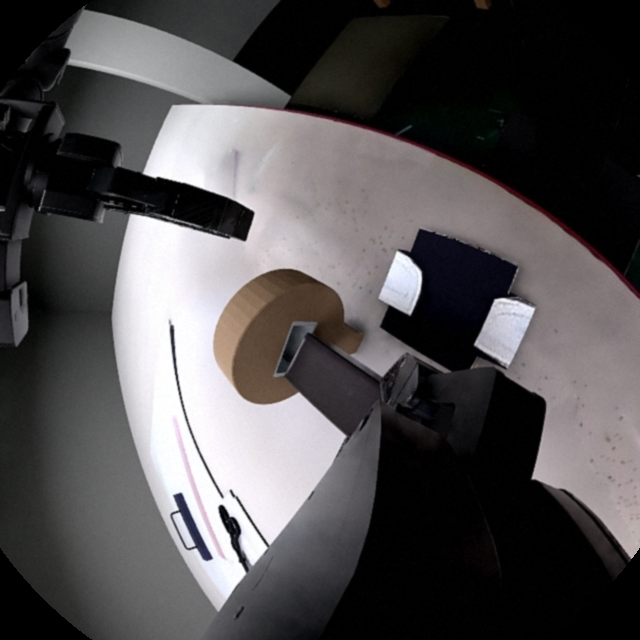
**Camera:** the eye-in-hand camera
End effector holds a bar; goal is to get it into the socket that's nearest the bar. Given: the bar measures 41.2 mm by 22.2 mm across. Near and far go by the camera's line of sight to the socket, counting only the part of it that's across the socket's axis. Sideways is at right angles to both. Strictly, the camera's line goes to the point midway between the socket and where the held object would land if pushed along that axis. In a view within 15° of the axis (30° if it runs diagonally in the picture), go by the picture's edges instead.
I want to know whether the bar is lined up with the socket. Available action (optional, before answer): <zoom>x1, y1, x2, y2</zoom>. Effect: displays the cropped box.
<zoom>240, 270, 390, 420</zoom>
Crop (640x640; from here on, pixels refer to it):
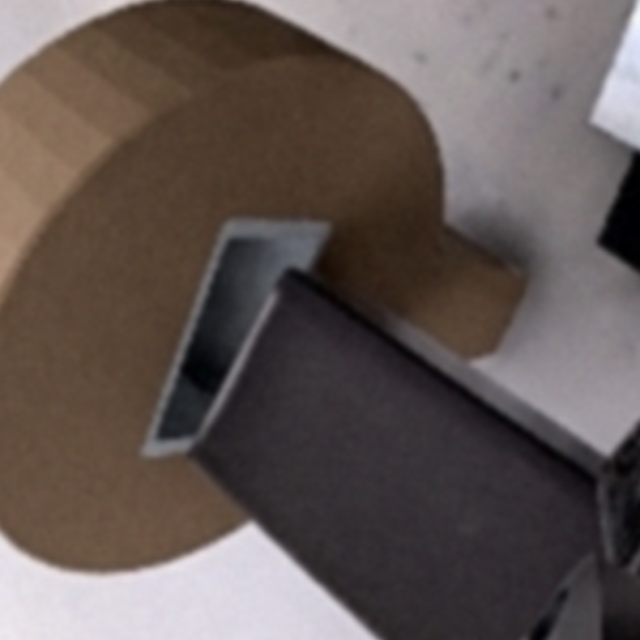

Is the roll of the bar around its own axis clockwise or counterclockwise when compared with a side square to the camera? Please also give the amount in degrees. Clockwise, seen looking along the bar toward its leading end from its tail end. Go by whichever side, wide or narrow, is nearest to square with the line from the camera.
counterclockwise, 17.2 degrees

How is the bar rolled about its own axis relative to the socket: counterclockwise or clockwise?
clockwise

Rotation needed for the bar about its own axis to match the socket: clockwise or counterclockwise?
counterclockwise

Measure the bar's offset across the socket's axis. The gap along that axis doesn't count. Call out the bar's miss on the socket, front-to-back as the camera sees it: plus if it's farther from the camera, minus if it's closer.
+10.1 mm

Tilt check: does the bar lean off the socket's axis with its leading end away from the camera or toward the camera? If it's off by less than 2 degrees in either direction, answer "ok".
away

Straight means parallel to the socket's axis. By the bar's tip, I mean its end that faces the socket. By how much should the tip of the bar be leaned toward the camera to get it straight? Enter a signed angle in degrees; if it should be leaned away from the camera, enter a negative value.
6.8°

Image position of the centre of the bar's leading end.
(273, 371)

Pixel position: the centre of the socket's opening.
(236, 340)

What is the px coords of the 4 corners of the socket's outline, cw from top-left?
(227, 236), (320, 237), (244, 428), (152, 442)

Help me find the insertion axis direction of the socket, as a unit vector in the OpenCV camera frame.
[-0.67, -0.45, 0.59]

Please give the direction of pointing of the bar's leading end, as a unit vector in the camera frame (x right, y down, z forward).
[-0.62, -0.39, 0.68]

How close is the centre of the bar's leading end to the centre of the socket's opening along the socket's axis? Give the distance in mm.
3.8 mm

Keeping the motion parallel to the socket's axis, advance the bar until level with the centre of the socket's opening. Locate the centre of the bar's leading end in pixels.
(260, 361)

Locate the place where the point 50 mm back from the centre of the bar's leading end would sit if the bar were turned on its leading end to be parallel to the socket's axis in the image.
(466, 530)
